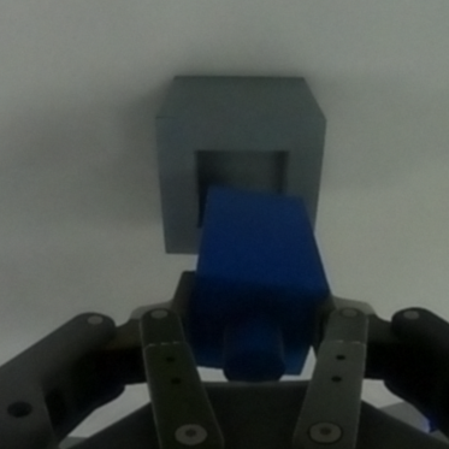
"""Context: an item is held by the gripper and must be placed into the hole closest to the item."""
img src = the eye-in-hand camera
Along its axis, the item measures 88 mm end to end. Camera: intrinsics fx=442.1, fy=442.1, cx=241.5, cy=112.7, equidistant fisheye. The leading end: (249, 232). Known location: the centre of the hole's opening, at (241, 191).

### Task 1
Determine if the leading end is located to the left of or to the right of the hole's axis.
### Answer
Right

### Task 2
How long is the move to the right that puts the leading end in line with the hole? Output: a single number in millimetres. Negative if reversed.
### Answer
-3

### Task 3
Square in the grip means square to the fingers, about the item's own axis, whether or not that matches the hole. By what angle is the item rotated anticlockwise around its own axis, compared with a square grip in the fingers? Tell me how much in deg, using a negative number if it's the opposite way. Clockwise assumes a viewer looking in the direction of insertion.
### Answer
-9.4

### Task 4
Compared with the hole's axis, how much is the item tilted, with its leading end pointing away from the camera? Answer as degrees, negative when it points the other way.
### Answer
5.6

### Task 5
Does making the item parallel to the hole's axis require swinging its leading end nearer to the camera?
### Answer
Yes

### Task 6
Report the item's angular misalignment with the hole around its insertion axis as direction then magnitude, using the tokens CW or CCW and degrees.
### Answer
CW 7.9

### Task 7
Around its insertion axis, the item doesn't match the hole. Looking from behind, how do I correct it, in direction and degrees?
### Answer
Counter-clockwise by 7.9°

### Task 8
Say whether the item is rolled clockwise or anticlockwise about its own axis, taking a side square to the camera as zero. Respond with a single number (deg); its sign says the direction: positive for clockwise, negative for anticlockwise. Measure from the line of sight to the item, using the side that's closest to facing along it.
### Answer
10.8
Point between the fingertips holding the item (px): (251, 290)
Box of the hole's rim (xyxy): [193, 149, 289, 228]
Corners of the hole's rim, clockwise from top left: (193, 149), (289, 150), (283, 228), (196, 228)
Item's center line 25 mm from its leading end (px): (250, 261)
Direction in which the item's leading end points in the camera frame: [0.00, -0.26, 0.97]
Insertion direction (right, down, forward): [-0.02, -0.35, 0.94]
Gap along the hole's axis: 39 mm
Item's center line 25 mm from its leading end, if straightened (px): (251, 265)
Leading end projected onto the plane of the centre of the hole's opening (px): (247, 191)
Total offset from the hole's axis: 3 mm
